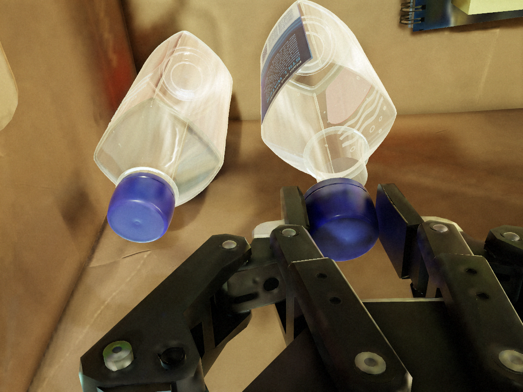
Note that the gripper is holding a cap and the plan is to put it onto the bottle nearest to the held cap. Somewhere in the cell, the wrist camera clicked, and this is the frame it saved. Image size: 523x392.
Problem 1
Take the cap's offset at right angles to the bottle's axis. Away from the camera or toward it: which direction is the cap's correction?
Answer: Toward the camera.
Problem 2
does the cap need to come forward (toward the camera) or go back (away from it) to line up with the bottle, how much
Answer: forward, 1.8 mm
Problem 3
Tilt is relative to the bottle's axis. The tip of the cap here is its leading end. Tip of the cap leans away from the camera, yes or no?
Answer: No
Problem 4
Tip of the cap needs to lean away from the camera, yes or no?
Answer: Yes
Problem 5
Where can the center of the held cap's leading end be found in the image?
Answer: (334, 202)
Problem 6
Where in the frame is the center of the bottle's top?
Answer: (342, 178)
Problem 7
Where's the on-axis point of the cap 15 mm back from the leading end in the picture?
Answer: (340, 228)
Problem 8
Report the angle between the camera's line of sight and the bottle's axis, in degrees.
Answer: 38
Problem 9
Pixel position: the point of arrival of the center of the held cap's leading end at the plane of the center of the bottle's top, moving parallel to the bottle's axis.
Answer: (330, 184)
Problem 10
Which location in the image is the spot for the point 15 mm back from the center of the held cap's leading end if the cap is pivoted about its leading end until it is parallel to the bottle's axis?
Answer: (339, 226)
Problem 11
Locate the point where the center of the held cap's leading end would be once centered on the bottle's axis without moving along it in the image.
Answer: (347, 196)
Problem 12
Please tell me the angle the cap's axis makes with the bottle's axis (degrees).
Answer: 4
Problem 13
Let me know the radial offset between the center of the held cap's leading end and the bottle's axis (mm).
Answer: 6.2
